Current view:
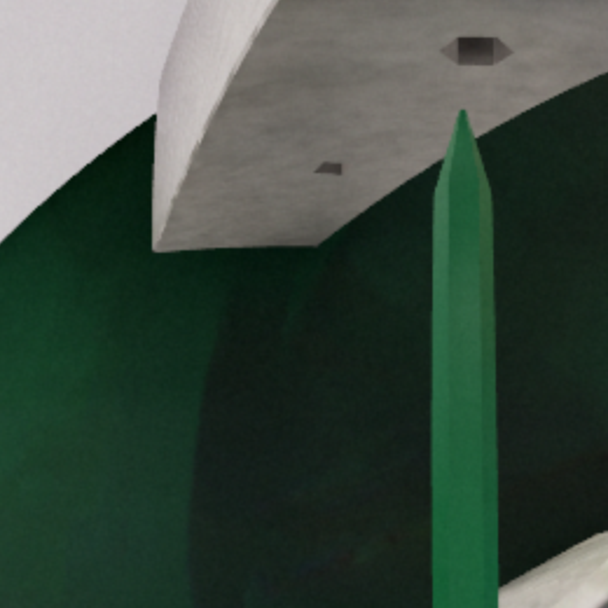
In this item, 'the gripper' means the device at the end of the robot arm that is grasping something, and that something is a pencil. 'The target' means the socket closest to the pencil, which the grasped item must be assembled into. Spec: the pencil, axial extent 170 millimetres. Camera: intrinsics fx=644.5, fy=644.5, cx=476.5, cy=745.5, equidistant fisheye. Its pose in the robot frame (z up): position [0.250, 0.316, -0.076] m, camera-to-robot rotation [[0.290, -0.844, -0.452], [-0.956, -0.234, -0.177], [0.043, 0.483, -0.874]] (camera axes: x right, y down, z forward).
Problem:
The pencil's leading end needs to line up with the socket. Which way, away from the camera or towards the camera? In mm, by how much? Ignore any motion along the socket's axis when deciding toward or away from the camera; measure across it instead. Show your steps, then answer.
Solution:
Leading end at (462, 111), socket at (476, 51)
Gap along the axis ≈ 9.6 mm
Pushed straight in, it lands at (462, 60)
Its miss has a component of 8.4 px away from the camera
Scale that way ≈ 3.25 px/mm
Offset = 8.4 / 3.25 = 2.6 mm
=> Towards, 2.6 mm

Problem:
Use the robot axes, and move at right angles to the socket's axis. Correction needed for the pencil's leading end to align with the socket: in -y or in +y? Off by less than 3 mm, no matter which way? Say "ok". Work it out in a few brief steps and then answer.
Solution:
Move right ≈ 2.0 mm, along [0.30, -0.95, 0.04]
Move away from the camera ≈ -2.6 mm, along [0.01, -0.04, -1.00]
y: 2.0 × -0.95 + -2.6 × -0.04 = -1.8 mm
=> ok

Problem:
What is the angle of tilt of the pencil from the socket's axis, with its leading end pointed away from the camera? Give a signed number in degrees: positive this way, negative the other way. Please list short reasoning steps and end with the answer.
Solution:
If it were straight, the pencil would be seen about 63° from end-on
It's seen about 43° from end-on
Its back end leans 63 - 43 = 20° towards the camera, so its leading end points away from the camera
=> 20

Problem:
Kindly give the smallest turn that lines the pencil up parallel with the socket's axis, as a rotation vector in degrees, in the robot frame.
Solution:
[6, -18, 1]

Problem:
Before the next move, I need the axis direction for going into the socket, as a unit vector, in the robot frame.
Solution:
[0.95, 0.30, 0.00]

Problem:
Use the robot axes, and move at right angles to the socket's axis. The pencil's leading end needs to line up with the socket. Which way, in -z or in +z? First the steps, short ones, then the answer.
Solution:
Move right ≈ 2.0 mm, along [0.30, -0.95, 0.04]
Move away from the camera ≈ -2.6 mm, along [0.01, -0.04, -1.00]
z: 2.0 × 0.04 + -2.6 × -1.0 = 2.7 mm
=> +z
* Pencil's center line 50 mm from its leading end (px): (464, 418)
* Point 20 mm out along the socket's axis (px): (478, 165)
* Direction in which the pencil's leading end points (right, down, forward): [-0.01, -0.99, -0.17]
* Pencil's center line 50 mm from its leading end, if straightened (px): (467, 438)
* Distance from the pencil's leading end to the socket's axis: 3.3 mm
